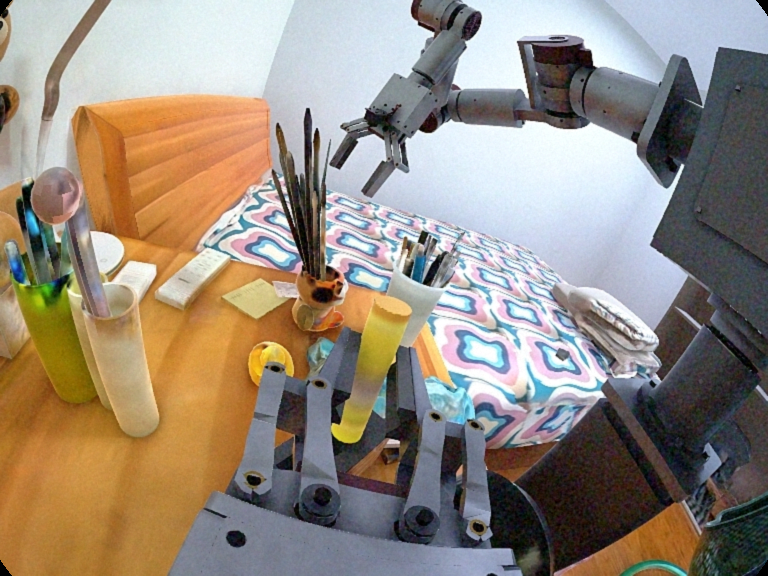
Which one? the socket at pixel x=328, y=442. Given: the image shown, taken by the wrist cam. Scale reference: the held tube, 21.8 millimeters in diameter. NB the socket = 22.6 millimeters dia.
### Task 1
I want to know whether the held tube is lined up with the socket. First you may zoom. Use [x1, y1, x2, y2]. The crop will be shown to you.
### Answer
[260, 330, 420, 490]
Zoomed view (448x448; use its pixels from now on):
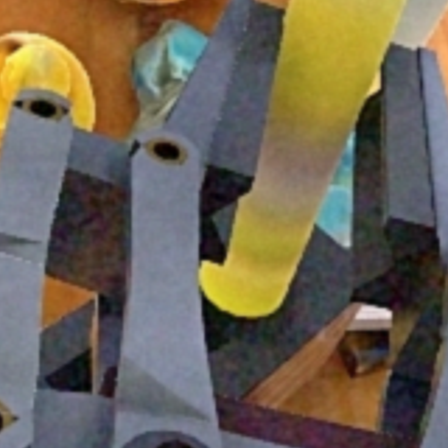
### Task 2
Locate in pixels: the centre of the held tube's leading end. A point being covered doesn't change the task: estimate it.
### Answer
(241,285)
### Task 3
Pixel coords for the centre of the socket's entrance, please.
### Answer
(191,315)
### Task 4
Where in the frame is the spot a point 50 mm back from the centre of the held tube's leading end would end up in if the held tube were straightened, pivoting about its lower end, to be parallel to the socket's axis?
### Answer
(299,160)
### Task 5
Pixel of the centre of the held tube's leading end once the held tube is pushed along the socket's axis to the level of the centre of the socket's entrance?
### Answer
(233,303)
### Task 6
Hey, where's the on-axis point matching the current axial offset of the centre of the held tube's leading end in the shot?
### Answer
(199,297)
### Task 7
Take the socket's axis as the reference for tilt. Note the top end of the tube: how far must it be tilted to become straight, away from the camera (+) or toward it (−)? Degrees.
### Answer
-7°
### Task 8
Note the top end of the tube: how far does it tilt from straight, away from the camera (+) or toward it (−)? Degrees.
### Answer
7°
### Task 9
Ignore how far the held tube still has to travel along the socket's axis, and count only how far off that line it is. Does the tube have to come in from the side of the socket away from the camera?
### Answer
Yes
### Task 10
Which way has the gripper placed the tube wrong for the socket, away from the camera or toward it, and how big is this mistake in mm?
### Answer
Away from the camera, 8.9 mm.
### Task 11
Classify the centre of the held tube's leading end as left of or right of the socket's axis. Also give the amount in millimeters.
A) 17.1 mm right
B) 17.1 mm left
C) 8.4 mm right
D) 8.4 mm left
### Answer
C
